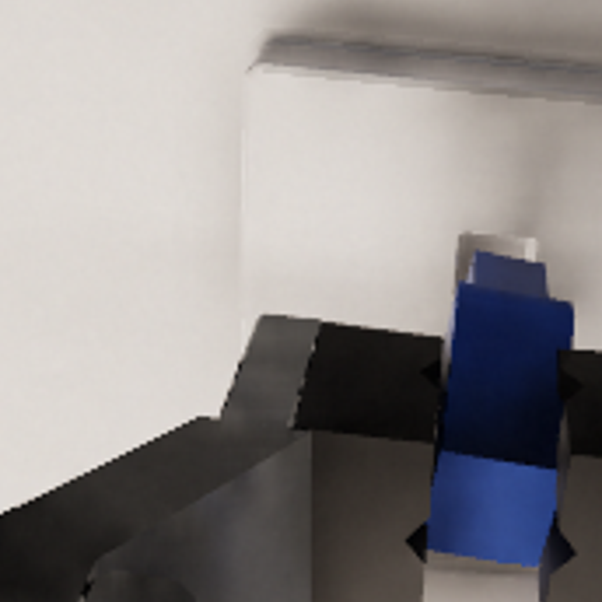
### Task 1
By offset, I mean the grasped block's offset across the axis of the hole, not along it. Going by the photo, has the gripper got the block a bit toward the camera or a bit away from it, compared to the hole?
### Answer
A bit toward the camera, 1.6 mm.
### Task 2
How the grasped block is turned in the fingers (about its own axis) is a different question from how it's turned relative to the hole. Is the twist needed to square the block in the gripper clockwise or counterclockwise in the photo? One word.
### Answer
counterclockwise
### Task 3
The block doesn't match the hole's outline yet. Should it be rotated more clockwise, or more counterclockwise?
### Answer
It should be rotated more counterclockwise.
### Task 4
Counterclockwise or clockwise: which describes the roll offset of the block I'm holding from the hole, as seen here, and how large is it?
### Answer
Clockwise, 7°.
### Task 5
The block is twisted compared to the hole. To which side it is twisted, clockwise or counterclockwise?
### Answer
Clockwise
